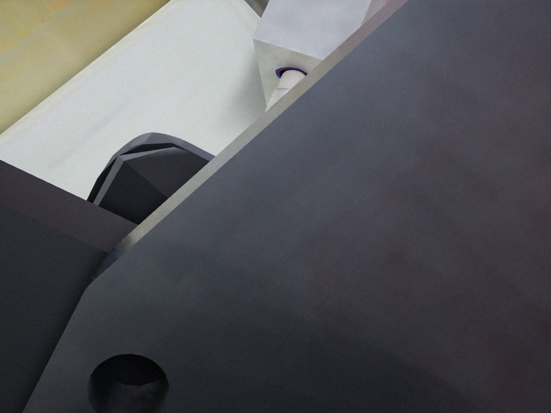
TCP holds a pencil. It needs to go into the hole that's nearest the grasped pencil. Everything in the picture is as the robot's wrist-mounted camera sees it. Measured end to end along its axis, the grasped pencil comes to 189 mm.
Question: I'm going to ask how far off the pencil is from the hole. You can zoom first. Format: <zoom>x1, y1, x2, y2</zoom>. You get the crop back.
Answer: <zoom>260, 30, 360, 130</zoom>
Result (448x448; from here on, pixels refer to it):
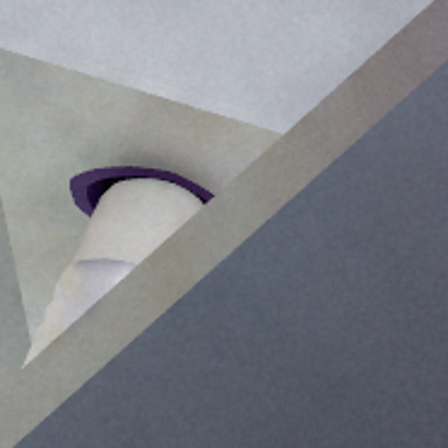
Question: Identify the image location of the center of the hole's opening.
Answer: [160, 217]
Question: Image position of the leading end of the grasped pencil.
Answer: [165, 206]
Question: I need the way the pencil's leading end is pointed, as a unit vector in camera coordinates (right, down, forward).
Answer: [0.37, -0.88, 0.29]
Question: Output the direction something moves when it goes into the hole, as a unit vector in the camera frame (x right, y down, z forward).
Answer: [0.37, -0.89, 0.26]
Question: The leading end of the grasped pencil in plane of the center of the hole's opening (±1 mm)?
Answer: Yes
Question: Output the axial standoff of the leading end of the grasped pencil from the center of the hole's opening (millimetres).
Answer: 0.6
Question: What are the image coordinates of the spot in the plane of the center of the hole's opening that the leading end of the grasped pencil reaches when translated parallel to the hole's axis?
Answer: [169, 197]
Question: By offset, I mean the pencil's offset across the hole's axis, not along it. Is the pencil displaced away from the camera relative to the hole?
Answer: No
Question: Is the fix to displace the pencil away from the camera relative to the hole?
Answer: Yes
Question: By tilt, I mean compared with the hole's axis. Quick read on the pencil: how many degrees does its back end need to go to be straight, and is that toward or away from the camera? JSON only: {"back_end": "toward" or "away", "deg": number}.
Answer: {"back_end": "away", "deg": 2}
